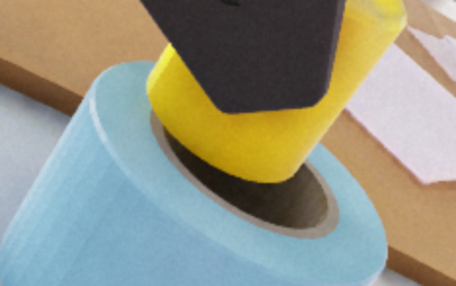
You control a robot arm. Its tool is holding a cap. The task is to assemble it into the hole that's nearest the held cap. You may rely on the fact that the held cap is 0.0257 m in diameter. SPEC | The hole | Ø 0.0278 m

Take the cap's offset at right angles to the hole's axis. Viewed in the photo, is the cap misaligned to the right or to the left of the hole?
Left
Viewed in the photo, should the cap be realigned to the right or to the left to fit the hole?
Right
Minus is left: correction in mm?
6.2 mm
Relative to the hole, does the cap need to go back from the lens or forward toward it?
Forward toward the lens, 2.6 mm.
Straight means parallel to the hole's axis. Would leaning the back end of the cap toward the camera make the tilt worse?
Yes
